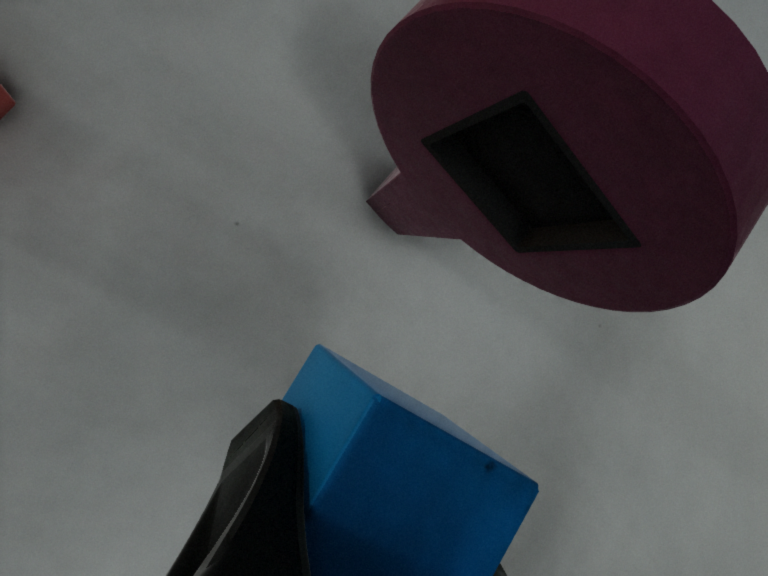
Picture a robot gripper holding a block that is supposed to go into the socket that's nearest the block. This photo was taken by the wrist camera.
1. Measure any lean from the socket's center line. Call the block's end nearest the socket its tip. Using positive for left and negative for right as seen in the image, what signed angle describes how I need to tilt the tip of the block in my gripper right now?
-7°

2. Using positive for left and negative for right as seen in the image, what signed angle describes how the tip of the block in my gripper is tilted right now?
7°

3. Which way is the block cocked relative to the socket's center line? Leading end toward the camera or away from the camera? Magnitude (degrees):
toward, 10°

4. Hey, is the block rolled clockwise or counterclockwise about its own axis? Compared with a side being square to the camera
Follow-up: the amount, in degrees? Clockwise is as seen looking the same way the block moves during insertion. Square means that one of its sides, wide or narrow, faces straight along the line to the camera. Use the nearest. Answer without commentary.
clockwise, 32°

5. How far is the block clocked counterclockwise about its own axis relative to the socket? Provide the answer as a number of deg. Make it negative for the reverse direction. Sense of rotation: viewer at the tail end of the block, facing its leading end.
-1

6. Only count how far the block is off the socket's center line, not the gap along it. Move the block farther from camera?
Yes

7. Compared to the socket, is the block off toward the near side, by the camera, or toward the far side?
Toward the near side, 14.6 mm.
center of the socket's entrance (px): [520, 188]
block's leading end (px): [418, 407]
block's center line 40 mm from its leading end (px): [338, 545]
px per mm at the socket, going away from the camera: 1.7
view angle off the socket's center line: 58°
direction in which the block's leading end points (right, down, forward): [0.52, -0.85, 0.10]
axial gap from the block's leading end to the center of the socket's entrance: 78.4 mm
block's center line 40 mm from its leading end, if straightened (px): [319, 540]
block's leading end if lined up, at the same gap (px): [372, 377]
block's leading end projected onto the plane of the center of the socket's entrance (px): [576, 194]
